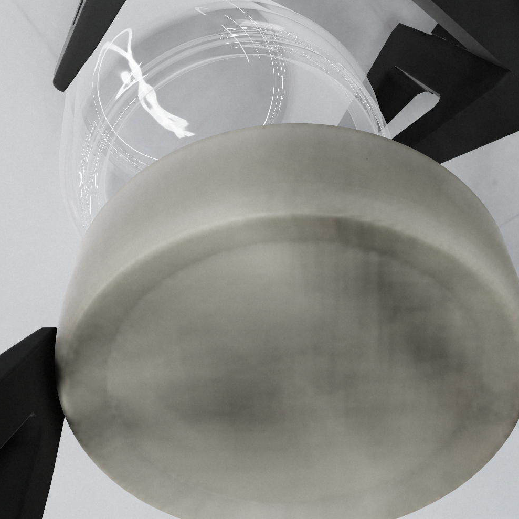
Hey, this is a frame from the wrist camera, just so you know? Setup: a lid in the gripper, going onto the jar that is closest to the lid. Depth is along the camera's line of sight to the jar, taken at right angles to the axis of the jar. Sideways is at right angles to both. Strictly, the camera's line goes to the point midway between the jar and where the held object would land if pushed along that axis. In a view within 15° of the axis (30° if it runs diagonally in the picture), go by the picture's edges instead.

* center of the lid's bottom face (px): [292, 320]
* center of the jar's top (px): [251, 203]
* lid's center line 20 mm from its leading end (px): [296, 404]
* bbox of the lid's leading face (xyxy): [70, 123, 512, 459]
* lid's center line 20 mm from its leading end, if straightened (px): [327, 391]
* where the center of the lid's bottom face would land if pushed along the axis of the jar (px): [254, 245]
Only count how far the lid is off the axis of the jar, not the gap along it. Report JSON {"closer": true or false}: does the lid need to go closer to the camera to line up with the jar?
{"closer": true}
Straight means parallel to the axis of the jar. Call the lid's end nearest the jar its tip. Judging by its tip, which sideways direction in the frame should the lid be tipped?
Left
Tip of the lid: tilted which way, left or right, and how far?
16° to the right
